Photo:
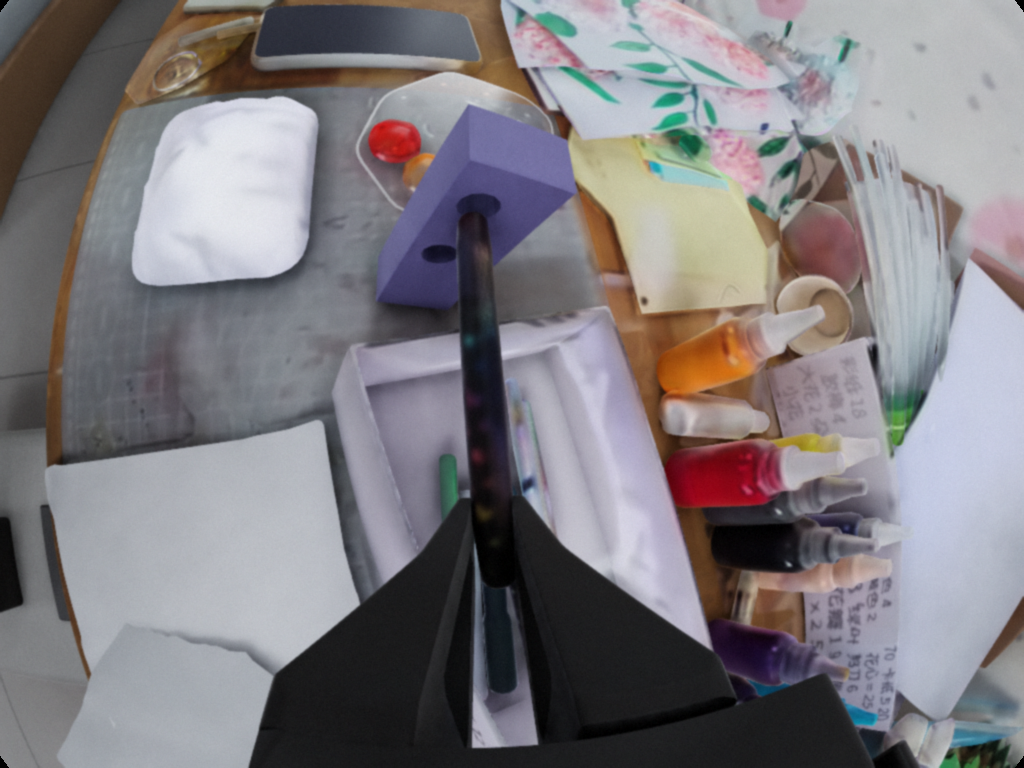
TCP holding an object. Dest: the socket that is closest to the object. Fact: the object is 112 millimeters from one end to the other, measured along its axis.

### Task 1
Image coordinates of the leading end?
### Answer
[472, 216]
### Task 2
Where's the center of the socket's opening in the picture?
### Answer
[478, 206]
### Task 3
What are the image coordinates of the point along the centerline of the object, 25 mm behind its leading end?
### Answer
[476, 284]
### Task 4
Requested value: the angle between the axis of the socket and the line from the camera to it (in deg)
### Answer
54 deg
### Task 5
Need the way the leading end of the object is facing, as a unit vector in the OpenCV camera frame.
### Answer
[-0.09, -0.97, 0.22]
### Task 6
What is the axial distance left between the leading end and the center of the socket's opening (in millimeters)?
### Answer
0.5 mm
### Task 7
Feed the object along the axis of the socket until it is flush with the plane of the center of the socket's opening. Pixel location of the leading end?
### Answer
[472, 214]
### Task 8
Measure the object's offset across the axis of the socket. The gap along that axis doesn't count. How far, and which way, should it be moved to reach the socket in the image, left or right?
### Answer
2.1 mm right
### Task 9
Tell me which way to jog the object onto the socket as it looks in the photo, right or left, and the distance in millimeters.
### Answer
Right, 2.1 millimeters
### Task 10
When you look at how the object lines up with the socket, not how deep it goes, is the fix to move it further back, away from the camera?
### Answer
No
